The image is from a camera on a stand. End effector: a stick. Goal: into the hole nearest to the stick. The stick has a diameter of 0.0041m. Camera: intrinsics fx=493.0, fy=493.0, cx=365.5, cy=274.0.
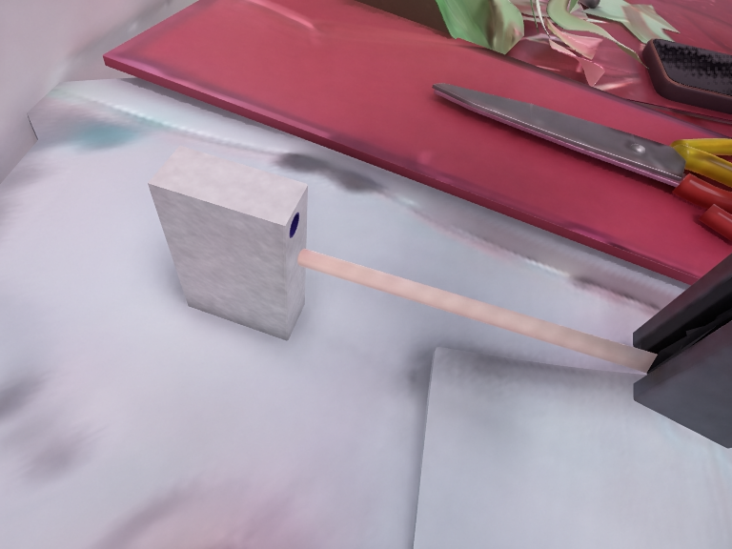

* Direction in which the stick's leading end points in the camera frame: [-0.93, -0.28, 0.22]
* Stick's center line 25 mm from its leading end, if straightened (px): [403, 289]
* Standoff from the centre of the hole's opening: 5.1 mm
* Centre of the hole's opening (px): [294, 225]
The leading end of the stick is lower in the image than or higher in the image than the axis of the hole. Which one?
Lower
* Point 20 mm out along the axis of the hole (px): [372, 249]
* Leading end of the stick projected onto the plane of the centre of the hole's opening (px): [279, 250]
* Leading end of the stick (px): [300, 256]
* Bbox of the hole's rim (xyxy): [290, 214, 298, 235]
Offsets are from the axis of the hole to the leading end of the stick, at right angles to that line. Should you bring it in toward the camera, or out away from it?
Out away from it
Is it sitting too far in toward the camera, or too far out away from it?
Too far in toward the camera
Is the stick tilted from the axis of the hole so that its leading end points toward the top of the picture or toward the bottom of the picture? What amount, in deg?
1 degree down
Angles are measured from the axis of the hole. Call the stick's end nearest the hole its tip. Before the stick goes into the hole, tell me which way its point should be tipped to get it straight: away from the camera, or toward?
Toward
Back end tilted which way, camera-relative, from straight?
Toward the camera.
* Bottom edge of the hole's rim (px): [291, 236]
